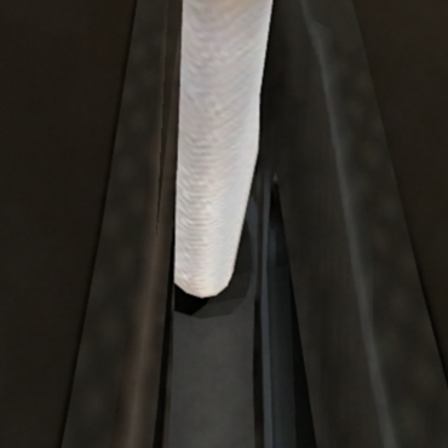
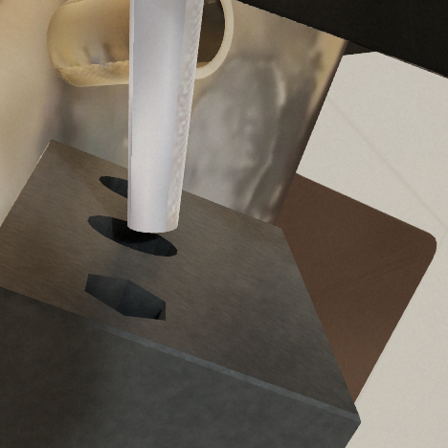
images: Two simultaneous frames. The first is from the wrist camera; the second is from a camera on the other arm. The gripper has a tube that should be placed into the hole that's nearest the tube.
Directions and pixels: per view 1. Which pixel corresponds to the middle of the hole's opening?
(196, 223)
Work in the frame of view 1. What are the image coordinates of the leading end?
(195, 251)
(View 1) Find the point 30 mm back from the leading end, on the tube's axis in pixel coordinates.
(210, 21)
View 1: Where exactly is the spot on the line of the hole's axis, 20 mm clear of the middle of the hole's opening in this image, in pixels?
(293, 184)
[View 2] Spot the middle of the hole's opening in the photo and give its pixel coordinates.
(133, 235)
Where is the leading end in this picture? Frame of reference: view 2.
(152, 226)
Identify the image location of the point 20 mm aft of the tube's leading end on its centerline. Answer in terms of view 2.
(163, 52)
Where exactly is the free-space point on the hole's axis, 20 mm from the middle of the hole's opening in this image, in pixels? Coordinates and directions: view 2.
(194, 72)
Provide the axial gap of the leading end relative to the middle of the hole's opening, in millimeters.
2.3 mm
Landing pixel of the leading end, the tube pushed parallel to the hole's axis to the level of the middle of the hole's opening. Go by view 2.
(145, 243)
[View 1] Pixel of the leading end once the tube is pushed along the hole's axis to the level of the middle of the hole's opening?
(186, 253)
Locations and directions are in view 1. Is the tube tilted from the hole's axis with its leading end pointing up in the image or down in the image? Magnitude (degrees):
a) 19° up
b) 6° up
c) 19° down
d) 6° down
c
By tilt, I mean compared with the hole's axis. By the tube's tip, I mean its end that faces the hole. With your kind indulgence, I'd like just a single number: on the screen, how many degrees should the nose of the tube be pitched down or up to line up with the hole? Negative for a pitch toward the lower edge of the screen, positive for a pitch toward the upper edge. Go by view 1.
+19°
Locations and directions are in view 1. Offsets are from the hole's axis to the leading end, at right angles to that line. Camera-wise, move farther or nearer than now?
Farther
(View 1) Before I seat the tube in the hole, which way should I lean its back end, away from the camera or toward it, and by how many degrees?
Away from the camera, by 7 degrees.
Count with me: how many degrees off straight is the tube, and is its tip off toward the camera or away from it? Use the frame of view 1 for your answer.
7 degrees, away from the camera.
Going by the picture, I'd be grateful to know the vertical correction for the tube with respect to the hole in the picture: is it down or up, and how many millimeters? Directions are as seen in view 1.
Up, 1.7 mm
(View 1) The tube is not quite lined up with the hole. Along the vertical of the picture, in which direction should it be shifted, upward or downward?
Upward
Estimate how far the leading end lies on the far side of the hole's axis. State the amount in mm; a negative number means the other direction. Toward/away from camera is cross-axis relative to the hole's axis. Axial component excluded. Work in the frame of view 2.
-0.9
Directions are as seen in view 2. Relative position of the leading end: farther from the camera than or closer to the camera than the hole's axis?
Closer
